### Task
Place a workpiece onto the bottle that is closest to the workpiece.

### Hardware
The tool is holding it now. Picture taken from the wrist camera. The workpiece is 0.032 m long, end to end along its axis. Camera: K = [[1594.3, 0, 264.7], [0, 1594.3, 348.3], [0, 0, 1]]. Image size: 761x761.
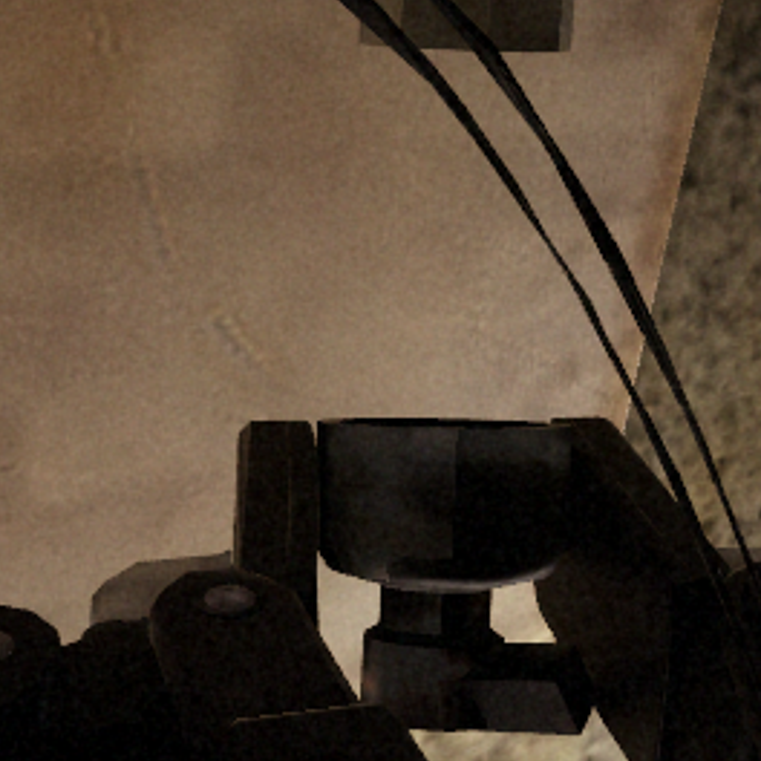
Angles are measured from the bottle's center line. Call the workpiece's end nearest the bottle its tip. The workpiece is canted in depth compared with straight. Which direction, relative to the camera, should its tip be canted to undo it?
Toward the camera
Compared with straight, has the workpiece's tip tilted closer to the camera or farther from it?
Farther from the camera.
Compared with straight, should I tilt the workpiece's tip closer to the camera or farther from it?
Closer to the camera.
